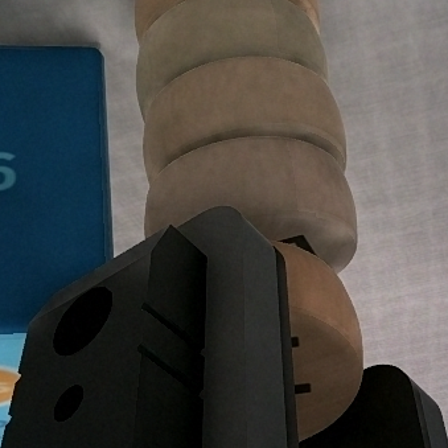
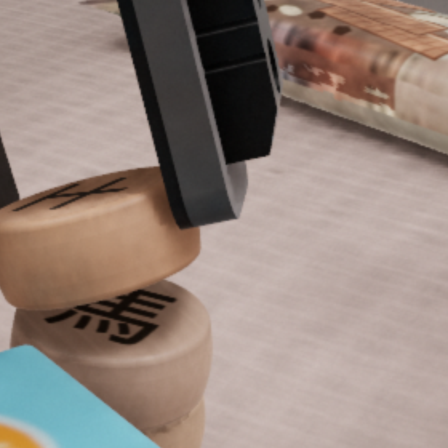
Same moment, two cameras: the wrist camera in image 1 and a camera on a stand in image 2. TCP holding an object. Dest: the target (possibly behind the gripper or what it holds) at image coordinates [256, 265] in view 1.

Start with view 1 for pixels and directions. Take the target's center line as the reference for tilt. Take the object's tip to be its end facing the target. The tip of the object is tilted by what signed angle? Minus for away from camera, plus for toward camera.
-21.4°

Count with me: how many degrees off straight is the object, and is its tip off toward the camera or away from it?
21.4 degrees, away from the camera.

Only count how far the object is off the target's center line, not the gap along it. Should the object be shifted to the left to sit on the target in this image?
No
